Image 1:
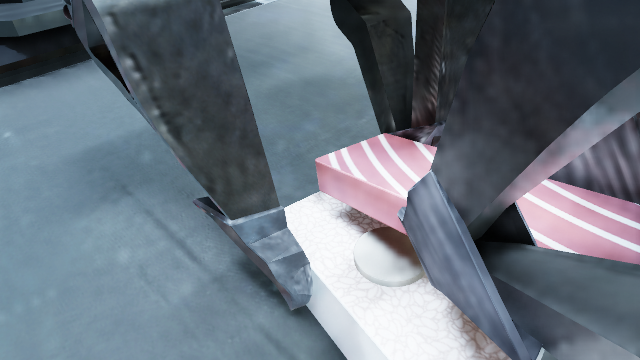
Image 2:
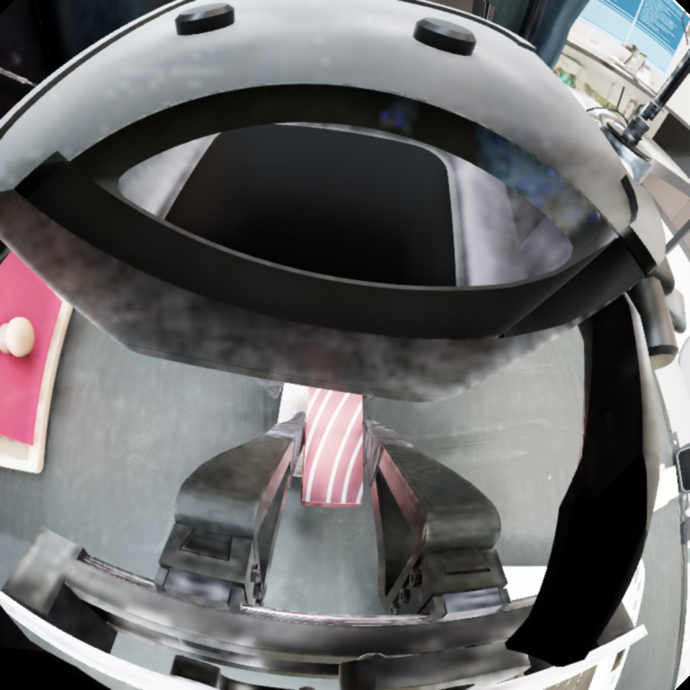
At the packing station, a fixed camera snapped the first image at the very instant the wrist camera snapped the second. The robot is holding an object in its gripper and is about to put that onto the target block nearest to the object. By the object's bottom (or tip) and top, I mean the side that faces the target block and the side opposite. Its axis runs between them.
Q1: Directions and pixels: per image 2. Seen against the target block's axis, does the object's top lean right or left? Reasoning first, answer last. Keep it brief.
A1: Bottom at (332, 426)
10 mm back along its center line: (335, 417)
If it were straight, that would be at (333, 421)
The difference has a component of 1.6 px right
At about 2.3 px/mm, that's 1.6 / 2.3 = 0.7 mm
Its top leans asin(0.7 / 10) = 4° that way, so its bottom points left
=> Right
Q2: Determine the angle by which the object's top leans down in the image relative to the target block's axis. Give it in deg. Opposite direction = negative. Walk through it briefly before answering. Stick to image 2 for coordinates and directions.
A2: Bottom at (332, 426)
10 mm back along its center line: (335, 417)
If it were straight, that would be at (333, 421)
The difference has a component of 4.6 px up in the image
At about 2.22 px/mm, that's 4.6 / 2.22 = 2.1 mm
Its top leans asin(2.1 / 10) = 12° that way, so its bottom points down in the image
=> -12
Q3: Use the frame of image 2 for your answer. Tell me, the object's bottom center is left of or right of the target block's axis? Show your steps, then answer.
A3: Bottom at (332, 426), target block at (315, 408)
Gap along the axis ≈ 13.2 mm
Pushed straight on, it lands at (330, 432)
Its miss has a component of 16.3 px right
Scale that way ≈ 1.98 px/mm
Offset = 16.3 / 1.98 = 8.2 mm
=> Right
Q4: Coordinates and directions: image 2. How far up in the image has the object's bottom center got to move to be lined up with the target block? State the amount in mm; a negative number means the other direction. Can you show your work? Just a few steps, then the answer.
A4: Bottom at (332, 426), target block at (315, 408)
Gap along the axis ≈ 13.2 mm
Pushed straight on, it lands at (330, 432)
Its miss has a component of 23.6 px down in the image
Scale that way ≈ 1.91 px/mm
Offset = 23.6 / 1.91 = 12.4 mm
=> +12.4
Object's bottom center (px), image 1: (459, 221)
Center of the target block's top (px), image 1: (391, 251)
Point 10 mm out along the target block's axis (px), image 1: (392, 221)
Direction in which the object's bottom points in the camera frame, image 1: [0.14, 0.90, 0.41]
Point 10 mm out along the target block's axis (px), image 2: (315, 402)
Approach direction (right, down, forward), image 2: [-0.10, 0.44, 0.89]
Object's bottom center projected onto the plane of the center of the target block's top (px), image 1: (453, 263)
